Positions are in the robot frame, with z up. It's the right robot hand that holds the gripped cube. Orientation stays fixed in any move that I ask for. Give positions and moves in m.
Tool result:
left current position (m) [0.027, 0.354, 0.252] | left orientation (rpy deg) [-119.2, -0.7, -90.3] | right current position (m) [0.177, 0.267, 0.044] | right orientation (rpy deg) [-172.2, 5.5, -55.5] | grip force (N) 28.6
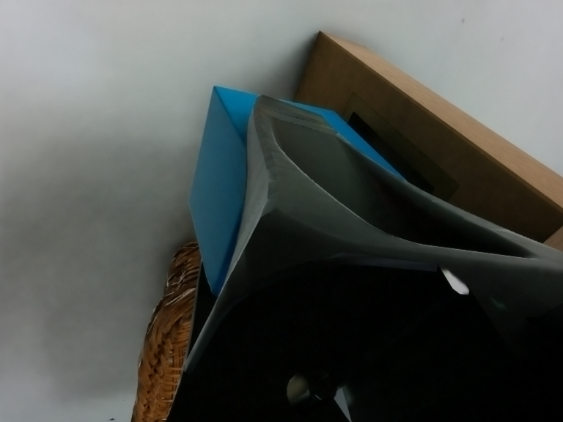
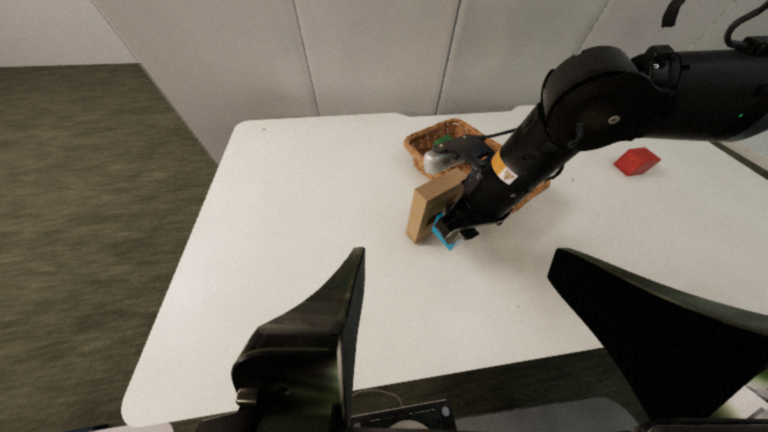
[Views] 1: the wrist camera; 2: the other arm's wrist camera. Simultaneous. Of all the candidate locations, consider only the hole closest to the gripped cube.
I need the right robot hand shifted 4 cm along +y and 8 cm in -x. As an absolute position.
[0.097, 0.307, 0.044]
